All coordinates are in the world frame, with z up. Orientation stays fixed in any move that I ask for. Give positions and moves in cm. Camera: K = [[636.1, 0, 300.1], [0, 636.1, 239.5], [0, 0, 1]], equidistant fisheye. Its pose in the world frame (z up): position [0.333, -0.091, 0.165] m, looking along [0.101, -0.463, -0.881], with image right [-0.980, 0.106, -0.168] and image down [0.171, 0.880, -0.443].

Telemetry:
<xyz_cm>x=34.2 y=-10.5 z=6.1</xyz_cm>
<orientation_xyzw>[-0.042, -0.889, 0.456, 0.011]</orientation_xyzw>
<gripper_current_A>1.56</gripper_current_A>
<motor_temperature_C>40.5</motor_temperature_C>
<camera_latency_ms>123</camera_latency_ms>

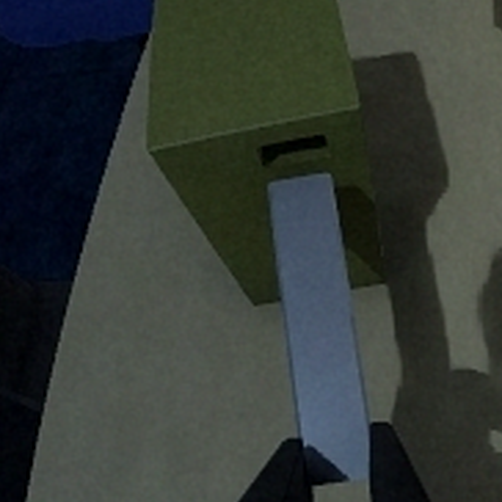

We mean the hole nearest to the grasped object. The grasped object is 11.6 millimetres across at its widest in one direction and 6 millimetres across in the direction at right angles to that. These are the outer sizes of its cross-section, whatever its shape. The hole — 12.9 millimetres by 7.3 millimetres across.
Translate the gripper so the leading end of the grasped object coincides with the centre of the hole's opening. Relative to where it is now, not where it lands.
x=0.0 y=-0.6 z=0.3
